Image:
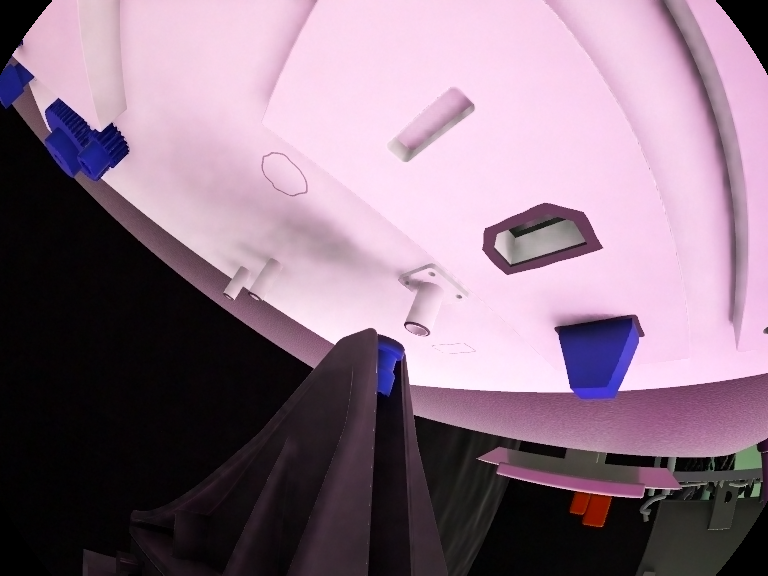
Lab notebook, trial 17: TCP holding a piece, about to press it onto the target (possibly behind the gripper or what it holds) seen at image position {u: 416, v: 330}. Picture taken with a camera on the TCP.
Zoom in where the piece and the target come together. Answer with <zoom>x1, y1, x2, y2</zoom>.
<zoom>340, 280, 470, 410</zoom>
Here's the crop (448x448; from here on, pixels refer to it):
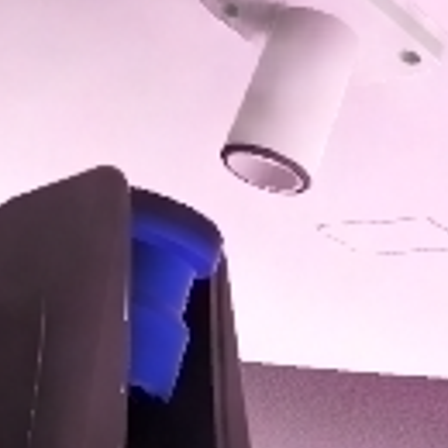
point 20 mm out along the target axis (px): [177, 388]

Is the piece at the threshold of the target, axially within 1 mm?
no
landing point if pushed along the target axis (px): [180, 138]
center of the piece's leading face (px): [147, 214]
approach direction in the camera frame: [0.38, -0.81, 0.44]

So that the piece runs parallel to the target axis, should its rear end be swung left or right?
left

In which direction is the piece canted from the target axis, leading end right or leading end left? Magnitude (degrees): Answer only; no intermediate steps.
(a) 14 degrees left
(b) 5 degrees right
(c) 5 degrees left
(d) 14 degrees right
c
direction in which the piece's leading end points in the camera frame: [0.29, -0.84, 0.46]
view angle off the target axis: 69 degrees
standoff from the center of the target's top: 8 mm
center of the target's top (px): [264, 173]
